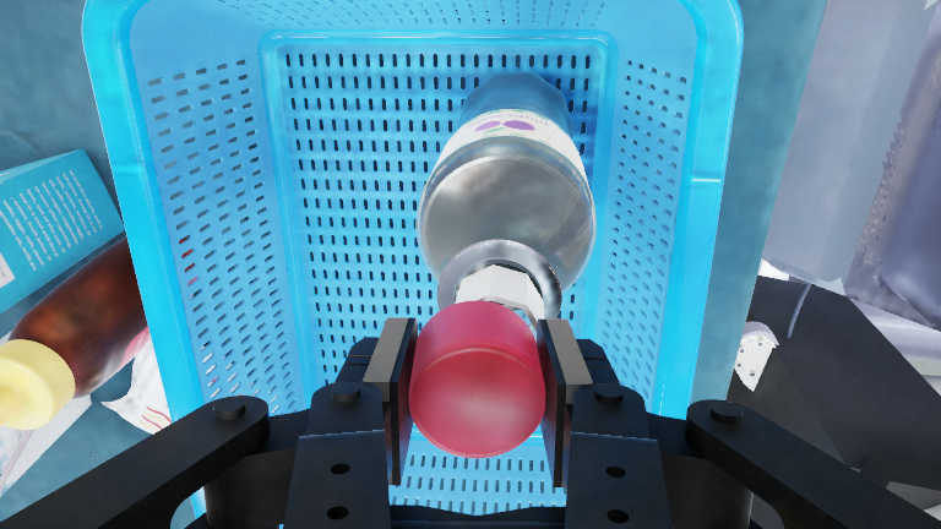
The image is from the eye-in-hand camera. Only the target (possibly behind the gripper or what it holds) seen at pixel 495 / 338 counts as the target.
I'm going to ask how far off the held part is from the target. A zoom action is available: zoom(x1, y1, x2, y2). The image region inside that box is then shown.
zoom(350, 180, 610, 440)
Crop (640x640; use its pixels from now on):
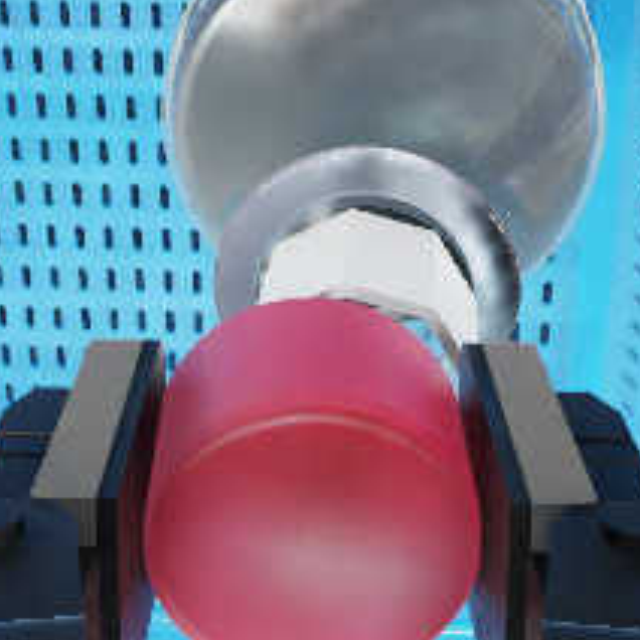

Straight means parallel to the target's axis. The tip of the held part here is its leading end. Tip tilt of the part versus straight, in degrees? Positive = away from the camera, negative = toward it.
+3°

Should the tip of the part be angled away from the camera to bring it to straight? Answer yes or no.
no

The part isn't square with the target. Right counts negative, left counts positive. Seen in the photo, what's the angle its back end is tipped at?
-5°

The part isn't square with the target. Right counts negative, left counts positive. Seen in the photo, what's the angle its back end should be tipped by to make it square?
5°

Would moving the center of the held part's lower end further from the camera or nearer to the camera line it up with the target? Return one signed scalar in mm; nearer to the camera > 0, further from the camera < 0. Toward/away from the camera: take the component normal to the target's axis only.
2.7

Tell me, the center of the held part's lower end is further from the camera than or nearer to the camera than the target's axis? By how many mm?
further, 2.7 mm

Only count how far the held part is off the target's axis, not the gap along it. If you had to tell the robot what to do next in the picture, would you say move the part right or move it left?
I'd say move it right.

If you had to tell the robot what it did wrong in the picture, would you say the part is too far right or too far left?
I'd say it's too far left.
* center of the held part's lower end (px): [309, 434]
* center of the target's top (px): [356, 391]
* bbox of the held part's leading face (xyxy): [158, 298, 459, 562]
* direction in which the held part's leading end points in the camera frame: [-0.01, -0.37, 0.93]
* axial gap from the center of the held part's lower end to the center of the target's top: 4.4 mm
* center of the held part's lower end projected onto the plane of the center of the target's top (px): [312, 410]
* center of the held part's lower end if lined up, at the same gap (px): [354, 415]
